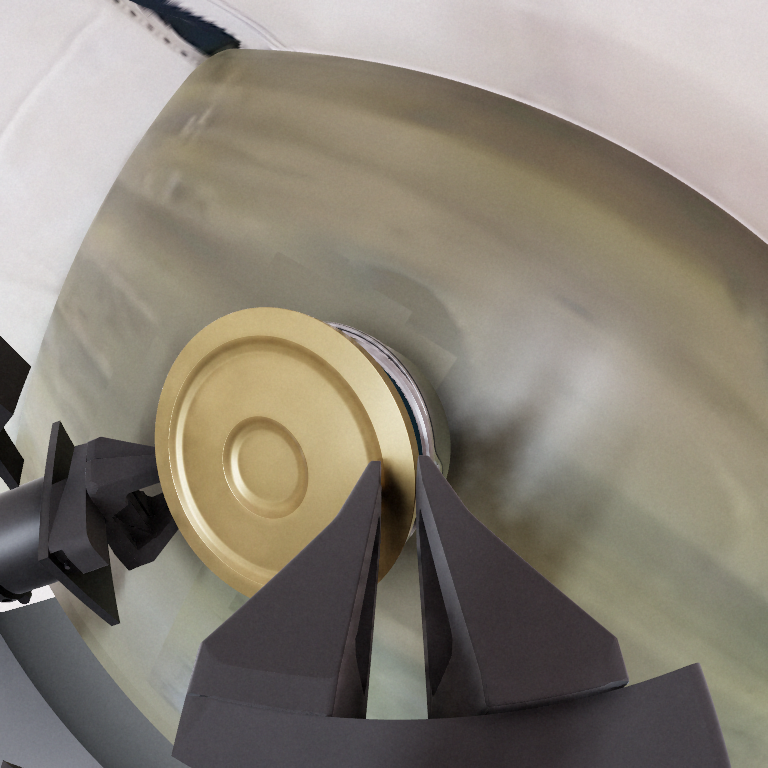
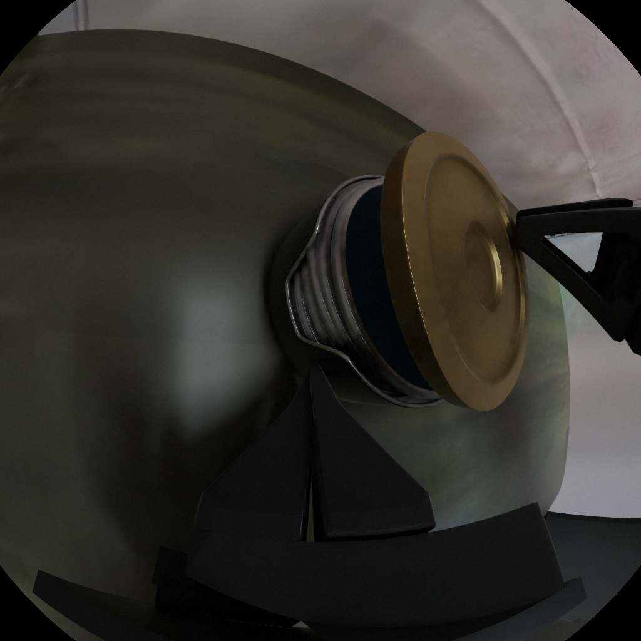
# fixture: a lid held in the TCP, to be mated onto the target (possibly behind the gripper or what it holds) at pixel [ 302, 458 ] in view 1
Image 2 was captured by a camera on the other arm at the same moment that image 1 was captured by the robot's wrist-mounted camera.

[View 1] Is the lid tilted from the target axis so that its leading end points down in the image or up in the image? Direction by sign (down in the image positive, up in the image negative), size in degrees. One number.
-6.1

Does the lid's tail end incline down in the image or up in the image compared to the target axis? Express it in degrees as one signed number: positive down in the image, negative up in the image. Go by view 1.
6.1

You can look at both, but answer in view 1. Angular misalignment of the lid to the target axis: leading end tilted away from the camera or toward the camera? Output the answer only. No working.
Toward

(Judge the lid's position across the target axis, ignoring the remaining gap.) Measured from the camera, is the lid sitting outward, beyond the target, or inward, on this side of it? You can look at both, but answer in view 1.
Outward

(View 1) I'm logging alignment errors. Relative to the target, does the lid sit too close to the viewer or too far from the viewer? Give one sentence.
It sits too far from the viewer.
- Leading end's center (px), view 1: (271, 465)
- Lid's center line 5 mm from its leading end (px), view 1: (263, 468)
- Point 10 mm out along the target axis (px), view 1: (290, 460)
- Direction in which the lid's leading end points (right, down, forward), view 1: [0.31, -0.04, 0.95]
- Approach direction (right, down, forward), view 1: [0.29, 0.08, 0.95]
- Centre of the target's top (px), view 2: (434, 279)
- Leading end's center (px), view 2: (473, 268)
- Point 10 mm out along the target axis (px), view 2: (451, 273)
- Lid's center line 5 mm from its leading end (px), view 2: (484, 265)
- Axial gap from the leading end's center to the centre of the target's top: 21.8 mm
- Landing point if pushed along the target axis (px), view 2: (433, 281)
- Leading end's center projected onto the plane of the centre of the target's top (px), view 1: (300, 459)

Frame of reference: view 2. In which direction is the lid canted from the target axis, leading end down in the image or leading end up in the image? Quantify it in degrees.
Up, 6.6°

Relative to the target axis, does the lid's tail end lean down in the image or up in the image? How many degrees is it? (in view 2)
Down, 6.6°
